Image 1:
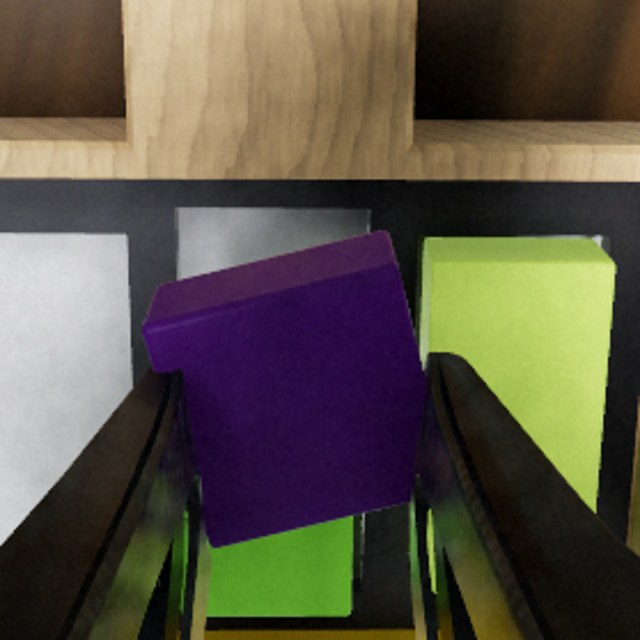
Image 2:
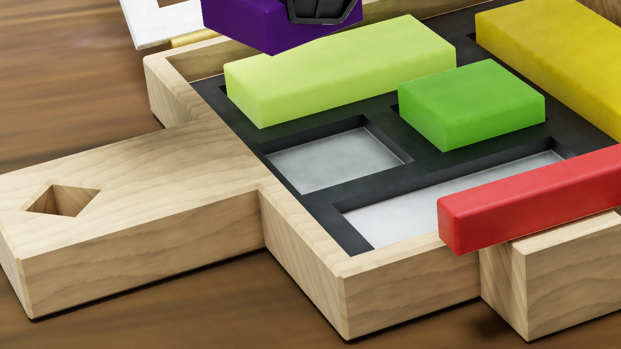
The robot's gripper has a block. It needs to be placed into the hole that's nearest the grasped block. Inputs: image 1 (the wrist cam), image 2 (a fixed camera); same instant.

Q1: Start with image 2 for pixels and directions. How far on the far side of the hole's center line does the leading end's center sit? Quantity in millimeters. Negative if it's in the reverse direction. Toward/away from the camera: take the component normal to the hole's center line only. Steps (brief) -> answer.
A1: Image 2: leading end at [283, 24], hole at [333, 152]
Image 1: leading end at [300, 361], hole at [272, 299]
Let g be the gap along the axis, d the offset away from image 2's camera, and s the offset to the right in image 2
s ≈ -8.6 mm
In image 2 it looks 31.1 mm out along the axis: 0.88 g + 0.47 d + 0.01 s = 31.1
In image 1 it looks 3.9 mm across the axis (right is positive): 0.96 d - 0.27 s = 3.9
Solving: g = 34.6 mm, d = 1.6 mm
=> 1.6
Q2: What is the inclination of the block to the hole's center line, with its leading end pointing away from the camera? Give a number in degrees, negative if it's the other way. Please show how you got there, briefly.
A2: If it were straight, the block would be seen about 67° from end-on
It's seen about 68° from end-on
Its tail end leans 68 - 67 = 1° further from the camera, so its leading end points nearer to the camera
=> -1
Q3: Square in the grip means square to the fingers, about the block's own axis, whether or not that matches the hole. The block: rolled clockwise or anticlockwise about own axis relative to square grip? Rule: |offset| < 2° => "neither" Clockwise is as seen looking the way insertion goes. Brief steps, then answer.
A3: Across its leading end, its midline runs from [236, 42] to [328, 7]
Square in the fingers, that would run from [229, 38] to [335, 10]
So it's rolled about 13° anticlockwise
=> Anticlockwise
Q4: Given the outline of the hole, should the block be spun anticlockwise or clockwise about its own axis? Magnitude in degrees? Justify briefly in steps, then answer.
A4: Across its leading end, its midline runs from [236, 42] to [328, 7]
Matched to the hole, that would run from [229, 38] to [336, 11]
So it's rolled about 15° anticlockwise
=> 15° clockwise
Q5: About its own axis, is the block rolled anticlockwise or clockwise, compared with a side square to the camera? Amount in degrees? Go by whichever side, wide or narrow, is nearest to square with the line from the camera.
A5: 35° anticlockwise
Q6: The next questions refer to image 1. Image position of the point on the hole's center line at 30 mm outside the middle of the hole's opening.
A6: [263, 400]
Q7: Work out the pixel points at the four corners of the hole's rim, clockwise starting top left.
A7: [173, 207], [371, 207], [367, 388], [178, 388]
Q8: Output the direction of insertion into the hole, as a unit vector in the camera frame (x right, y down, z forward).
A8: [-0.02, -0.21, 0.98]
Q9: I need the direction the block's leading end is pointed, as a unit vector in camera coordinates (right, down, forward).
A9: [-0.03, -0.22, 0.98]
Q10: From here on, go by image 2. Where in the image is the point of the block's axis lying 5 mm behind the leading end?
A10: [281, 4]
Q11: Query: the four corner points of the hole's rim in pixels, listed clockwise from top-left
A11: [254, 145], [362, 113], [416, 160], [301, 195]
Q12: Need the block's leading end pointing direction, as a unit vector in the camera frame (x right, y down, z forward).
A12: [0.09, 0.88, 0.46]
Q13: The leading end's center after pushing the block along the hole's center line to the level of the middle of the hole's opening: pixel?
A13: [298, 153]
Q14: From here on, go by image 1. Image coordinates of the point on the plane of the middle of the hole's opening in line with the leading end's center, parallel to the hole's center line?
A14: [302, 254]
